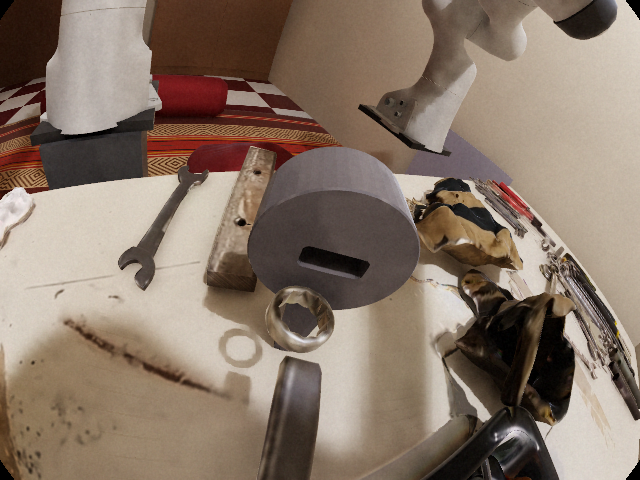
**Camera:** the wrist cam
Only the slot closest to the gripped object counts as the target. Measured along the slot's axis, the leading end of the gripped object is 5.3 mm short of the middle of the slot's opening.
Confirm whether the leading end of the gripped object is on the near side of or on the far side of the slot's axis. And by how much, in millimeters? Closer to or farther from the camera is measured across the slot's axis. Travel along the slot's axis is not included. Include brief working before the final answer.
Leading end at (305, 292), slot at (333, 264)
Gap along the axis ≈ 5.3 mm
Pushed straight in, it lands at (306, 280)
Its miss has a component of 17.5 px to the far side
Scale that way ≈ 1.86 px/mm
Offset = 17.5 / 1.86 = 9.4 mm
Answer: 9.4 mm to the far side
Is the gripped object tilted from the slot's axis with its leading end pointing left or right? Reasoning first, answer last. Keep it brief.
Leading end at (305, 292)
50 mm back along its center line: (277, 439)
If it were straight, that would be at (293, 441)
The difference has a component of 16.3 px left
At about 3.86 px/mm, that's 16.3 / 3.86 = 4.2 mm
Its back end leans asin(4.2 / 50) = 5° that way, so its leading end points right
Answer: Right
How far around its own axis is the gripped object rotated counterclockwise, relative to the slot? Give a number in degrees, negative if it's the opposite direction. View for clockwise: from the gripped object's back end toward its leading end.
-5
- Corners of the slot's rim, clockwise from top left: (304, 244), (372, 262), (359, 280), (295, 265)
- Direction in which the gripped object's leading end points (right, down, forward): [0.12, -0.67, 0.73]
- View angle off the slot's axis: 48 degrees
